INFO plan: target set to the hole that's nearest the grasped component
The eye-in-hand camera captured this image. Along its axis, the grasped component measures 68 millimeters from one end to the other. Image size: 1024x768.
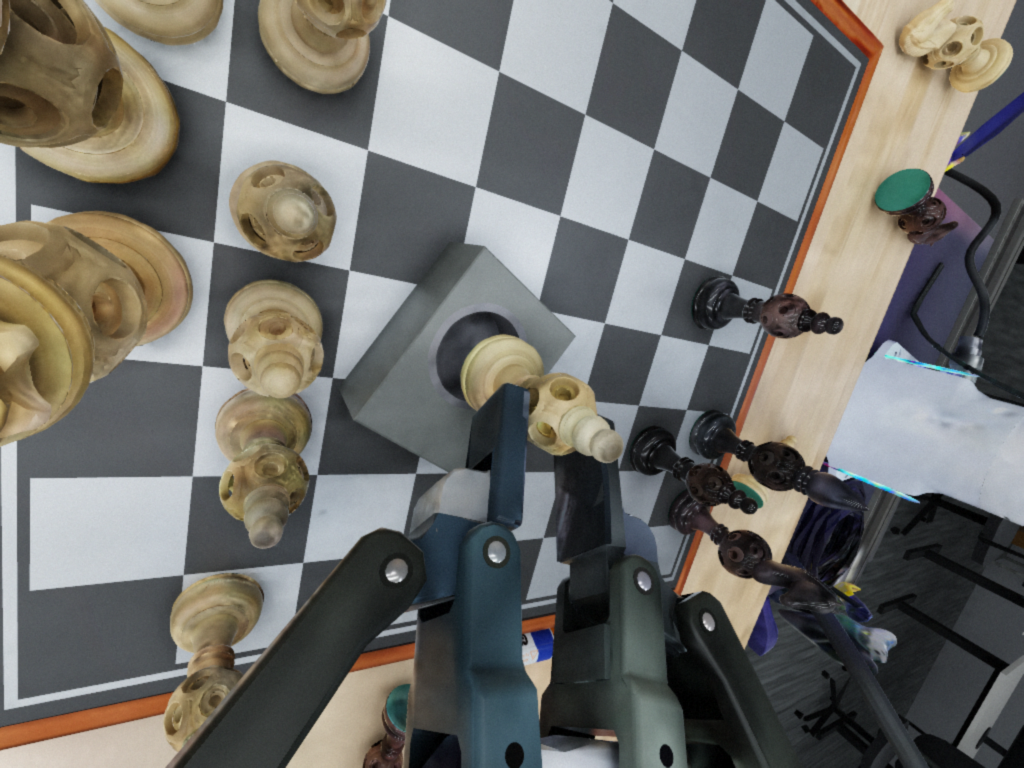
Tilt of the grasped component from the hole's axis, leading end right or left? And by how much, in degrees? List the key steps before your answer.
Leading end at [497, 374]
50 mm back along its center line: [575, 424]
If it were straight, that would be at [582, 430]
The difference has a component of 8.2 px left
At about 3.33 px/mm, that's 8.2 / 3.33 = 2.5 mm
Its tail end leans asin(2.5 / 50) = 3° that way, so its leading end points right
=> 3° right
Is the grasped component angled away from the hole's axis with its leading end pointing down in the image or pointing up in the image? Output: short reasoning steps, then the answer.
Leading end at [497, 374]
50 mm back along its center line: [575, 424]
If it were straight, that would be at [582, 430]
The difference has a component of 8.0 px up in the image
At about 3.57 px/mm, that's 8.0 / 3.57 = 2.2 mm
Its tail end leans asin(2.2 / 50) = 3° that way, so its leading end points down in the image
=> Down
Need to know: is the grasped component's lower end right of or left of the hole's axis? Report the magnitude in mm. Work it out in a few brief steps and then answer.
Leading end at [497, 374], hole at [480, 357]
Gap along the axis ≈ 2.4 mm
Pushed straight in, it lands at [494, 372]
Its miss has a component of 14.0 px right
Scale that way ≈ 2.65 px/mm
Offset = 14.0 / 2.65 = 5.3 mm
=> 5.3 mm right
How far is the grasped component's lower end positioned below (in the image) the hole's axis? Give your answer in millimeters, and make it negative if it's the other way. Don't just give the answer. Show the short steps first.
Leading end at [497, 374], hole at [480, 357]
Gap along the axis ≈ 2.4 mm
Pushed straight in, it lands at [494, 372]
Its miss has a component of 16.7 px down in the image
Scale that way ≈ 2.74 px/mm
Offset = 16.7 / 2.74 = 6.1 mm
=> +6.1
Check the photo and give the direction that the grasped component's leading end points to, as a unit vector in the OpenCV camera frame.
[-0.42, -0.27, 0.87]
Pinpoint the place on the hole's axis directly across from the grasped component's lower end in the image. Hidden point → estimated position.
[483, 359]
